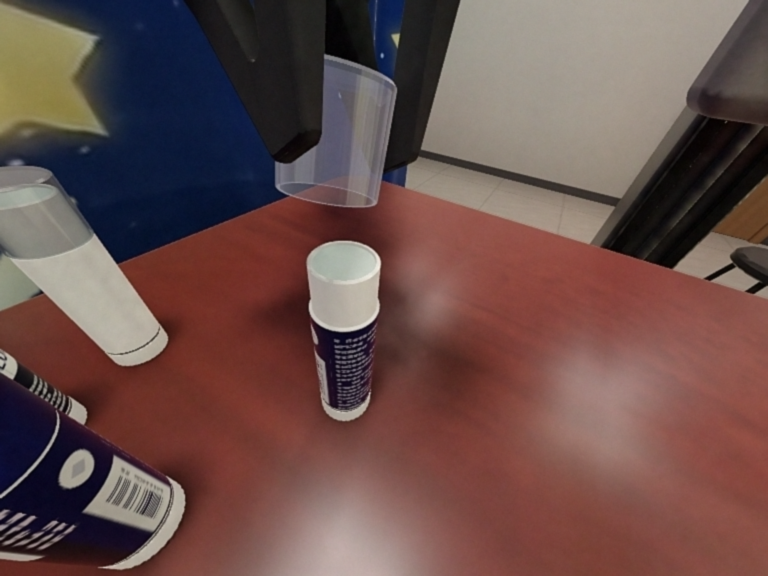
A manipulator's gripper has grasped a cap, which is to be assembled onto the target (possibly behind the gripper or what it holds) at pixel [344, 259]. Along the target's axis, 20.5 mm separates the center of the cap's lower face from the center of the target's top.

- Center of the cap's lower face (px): (328,193)
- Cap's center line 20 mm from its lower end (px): (337,99)
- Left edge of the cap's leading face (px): (276,184)
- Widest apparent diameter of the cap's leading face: 103 px
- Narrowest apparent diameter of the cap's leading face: 19 px
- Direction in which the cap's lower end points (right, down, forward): [-0.19, 0.87, 0.46]
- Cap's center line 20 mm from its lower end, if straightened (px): (323,97)
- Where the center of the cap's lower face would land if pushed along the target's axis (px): (332,259)
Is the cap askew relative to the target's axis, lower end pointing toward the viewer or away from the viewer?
Toward
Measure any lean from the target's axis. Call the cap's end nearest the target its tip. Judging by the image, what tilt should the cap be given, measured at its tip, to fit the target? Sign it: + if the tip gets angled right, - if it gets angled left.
8°
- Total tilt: 14°
